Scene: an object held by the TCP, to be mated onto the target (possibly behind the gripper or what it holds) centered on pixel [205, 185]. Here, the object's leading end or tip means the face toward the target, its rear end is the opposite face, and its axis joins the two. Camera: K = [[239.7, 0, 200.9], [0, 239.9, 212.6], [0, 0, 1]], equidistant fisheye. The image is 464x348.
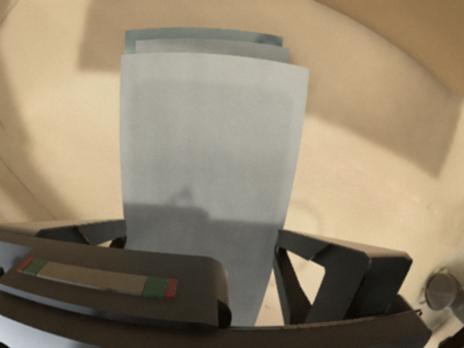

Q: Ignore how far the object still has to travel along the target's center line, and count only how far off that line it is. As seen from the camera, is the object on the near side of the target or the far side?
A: far

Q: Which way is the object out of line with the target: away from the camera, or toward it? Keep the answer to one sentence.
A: It is out of line away from the camera.

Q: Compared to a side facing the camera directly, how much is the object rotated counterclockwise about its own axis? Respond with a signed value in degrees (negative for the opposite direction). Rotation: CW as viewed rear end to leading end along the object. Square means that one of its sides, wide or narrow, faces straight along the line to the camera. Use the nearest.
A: 1

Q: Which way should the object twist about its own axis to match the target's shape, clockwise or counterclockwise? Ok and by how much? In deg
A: counterclockwise, 1°

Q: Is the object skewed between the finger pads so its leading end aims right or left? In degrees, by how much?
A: Unclear from this view: somewhere between 27° left and 30° right. I'd look again from closer, or from another side.

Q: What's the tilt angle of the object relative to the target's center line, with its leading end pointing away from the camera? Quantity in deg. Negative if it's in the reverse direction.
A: 5
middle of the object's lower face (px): (202, 235)
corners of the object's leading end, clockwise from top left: (122, 55), (307, 68), (249, 337), (140, 328)
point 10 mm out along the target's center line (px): (205, 192)
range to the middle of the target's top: 14.7 cm
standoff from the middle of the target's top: 32.5 mm
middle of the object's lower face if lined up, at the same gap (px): (204, 212)
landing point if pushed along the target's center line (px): (204, 206)
